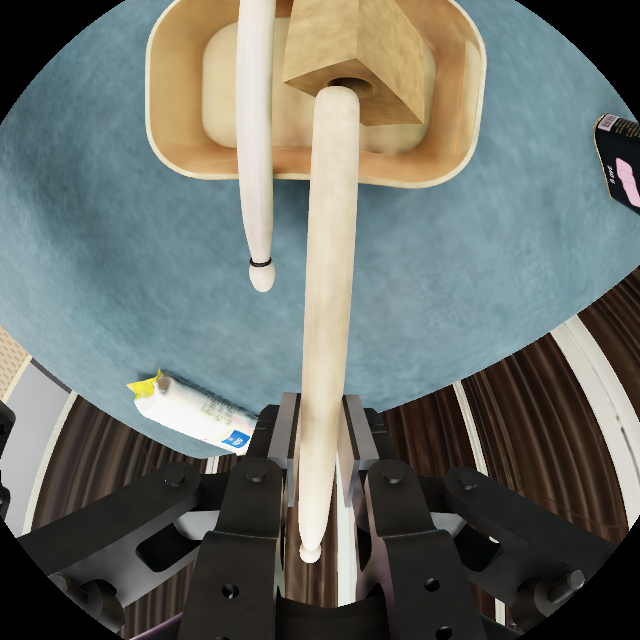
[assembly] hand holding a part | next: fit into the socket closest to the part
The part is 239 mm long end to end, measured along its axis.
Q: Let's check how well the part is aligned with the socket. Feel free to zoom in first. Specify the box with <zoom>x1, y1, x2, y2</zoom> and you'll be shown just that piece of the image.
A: <zoom>230, 20, 430, 220</zoom>
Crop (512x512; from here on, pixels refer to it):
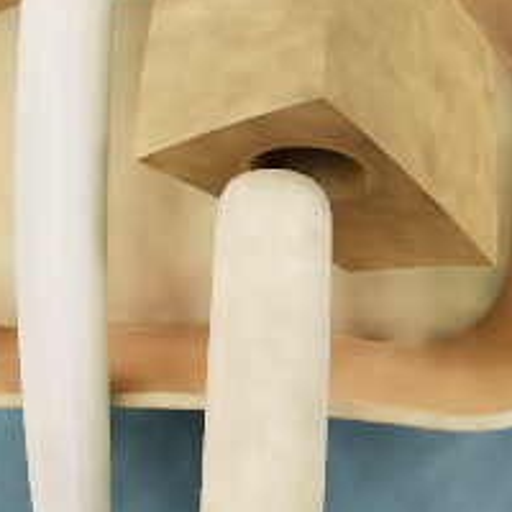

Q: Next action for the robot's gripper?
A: Swing the part's tail end 10.8° away from the camera, pivoting on its leading end. Move the part 4.5 mm right and 0.7 mm away from the camera. Then slide it straight in.

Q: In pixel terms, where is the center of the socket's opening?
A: (308, 175)

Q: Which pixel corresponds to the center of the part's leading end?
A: (275, 189)

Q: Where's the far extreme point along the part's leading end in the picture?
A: (274, 215)

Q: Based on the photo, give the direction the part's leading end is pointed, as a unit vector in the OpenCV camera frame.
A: [0.05, -0.97, -0.22]

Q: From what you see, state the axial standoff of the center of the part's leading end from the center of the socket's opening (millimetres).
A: 3.4 mm

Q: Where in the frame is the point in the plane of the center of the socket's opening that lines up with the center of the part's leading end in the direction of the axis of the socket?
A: (276, 170)

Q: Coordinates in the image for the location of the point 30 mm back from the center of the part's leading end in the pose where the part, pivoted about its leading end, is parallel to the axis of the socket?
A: (261, 379)
